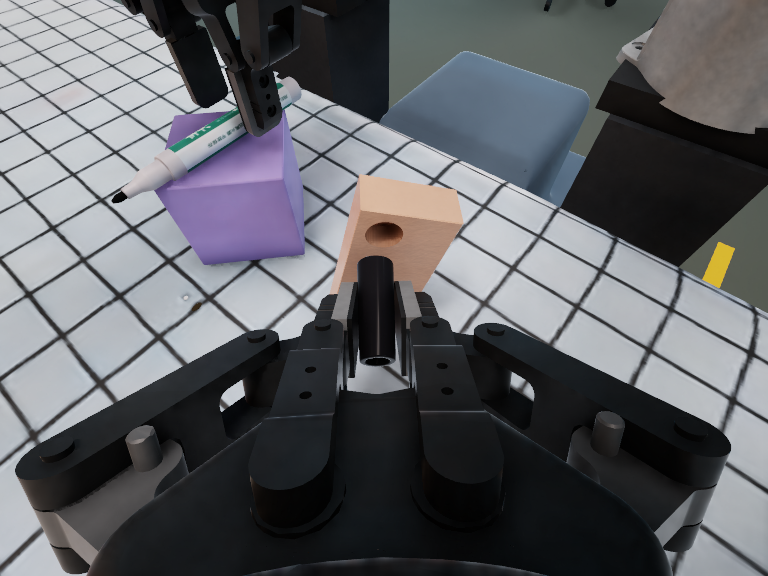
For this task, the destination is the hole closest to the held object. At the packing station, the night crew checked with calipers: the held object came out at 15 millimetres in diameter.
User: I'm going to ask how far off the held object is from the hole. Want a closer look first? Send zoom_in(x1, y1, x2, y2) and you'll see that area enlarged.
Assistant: zoom_in(250, 170, 480, 400)
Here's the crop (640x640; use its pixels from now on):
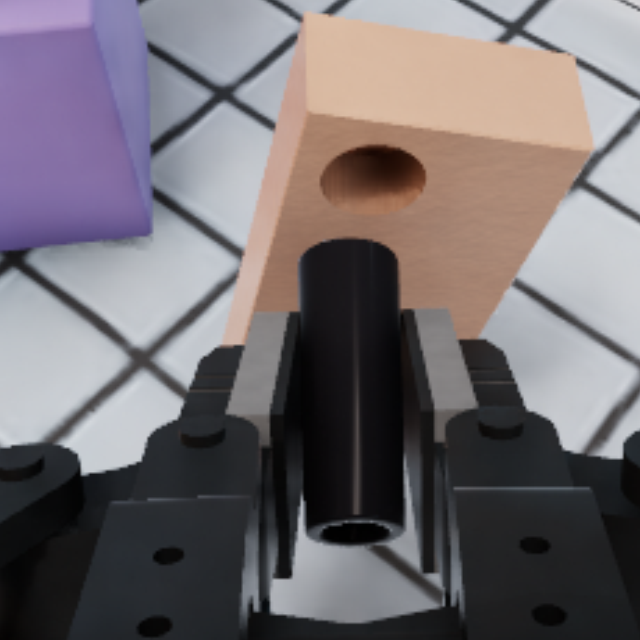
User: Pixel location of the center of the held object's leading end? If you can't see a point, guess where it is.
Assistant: x=348, y=263
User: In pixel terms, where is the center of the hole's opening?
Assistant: x=373, y=181
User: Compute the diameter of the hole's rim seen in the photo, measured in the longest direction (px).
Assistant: 106 px
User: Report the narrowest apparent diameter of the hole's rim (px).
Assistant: 70 px
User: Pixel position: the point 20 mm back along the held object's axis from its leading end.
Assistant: x=351, y=385
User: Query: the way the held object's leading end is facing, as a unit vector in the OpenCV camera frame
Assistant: [-0.03, -0.88, 0.47]
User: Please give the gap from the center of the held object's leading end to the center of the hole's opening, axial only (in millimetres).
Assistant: 12 mm
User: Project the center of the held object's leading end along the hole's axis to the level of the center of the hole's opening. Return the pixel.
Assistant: x=345, y=201
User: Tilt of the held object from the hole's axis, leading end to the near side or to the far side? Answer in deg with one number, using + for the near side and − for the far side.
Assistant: +5
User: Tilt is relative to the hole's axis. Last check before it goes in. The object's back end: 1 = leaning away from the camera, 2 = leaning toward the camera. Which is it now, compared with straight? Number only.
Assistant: 1
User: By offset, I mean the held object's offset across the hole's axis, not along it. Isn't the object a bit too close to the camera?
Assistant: No
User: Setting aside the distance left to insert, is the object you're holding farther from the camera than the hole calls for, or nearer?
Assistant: Farther
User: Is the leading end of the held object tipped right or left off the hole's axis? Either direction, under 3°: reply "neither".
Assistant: neither
